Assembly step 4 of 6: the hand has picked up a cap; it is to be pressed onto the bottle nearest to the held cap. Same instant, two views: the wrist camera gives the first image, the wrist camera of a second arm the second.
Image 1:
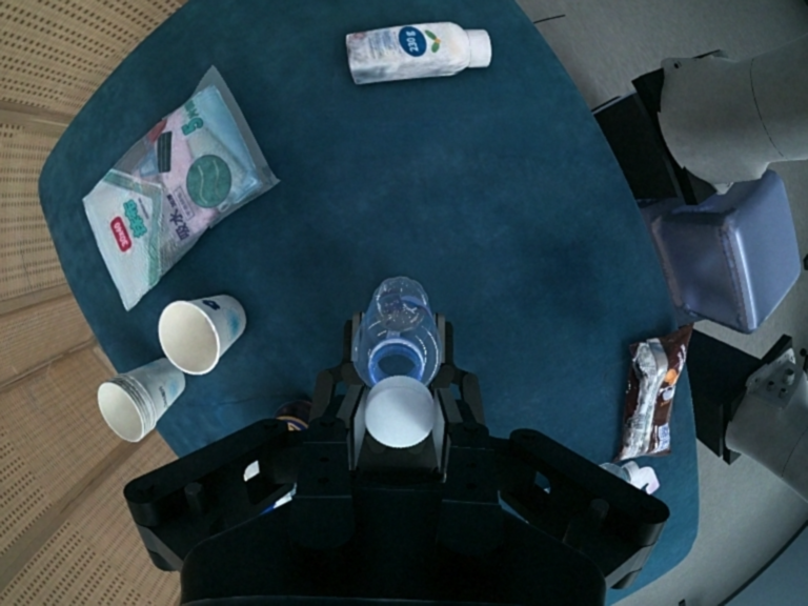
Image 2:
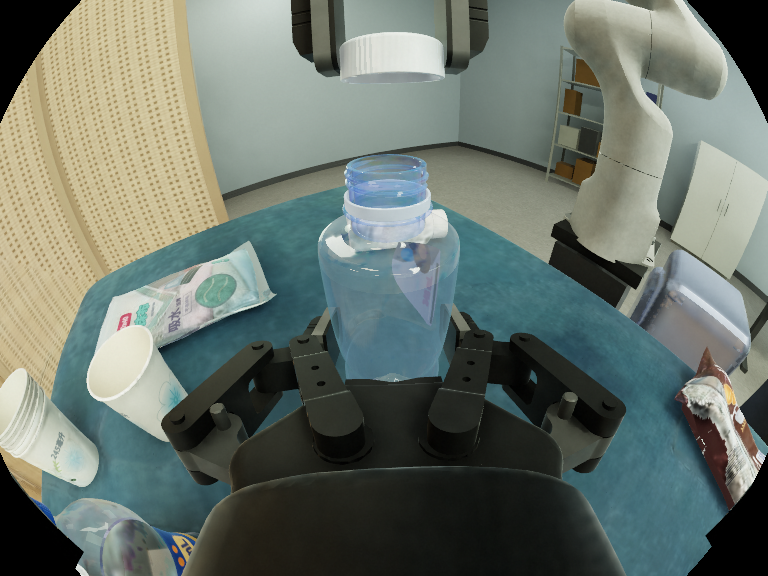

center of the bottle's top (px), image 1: (395, 375)
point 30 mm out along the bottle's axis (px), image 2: (383, 76)
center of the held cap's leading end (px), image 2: (392, 78)
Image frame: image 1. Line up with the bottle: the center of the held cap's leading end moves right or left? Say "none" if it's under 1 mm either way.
left
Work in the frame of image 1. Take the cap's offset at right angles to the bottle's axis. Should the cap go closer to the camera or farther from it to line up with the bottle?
Closer
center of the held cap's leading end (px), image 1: (399, 407)
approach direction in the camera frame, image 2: [0.03, 0.77, 0.63]
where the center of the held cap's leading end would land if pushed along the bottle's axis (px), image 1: (400, 380)
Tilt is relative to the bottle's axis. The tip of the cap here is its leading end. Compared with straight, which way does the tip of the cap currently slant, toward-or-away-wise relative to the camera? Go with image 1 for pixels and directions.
Away from the camera
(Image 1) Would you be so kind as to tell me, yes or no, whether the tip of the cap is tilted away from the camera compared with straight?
Yes
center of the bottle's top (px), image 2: (386, 162)
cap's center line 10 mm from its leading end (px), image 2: (391, 49)
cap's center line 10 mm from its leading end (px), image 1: (399, 416)
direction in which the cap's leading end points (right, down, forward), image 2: [0.04, 0.82, 0.57]
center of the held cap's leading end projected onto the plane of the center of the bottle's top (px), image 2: (394, 164)
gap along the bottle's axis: 29 mm
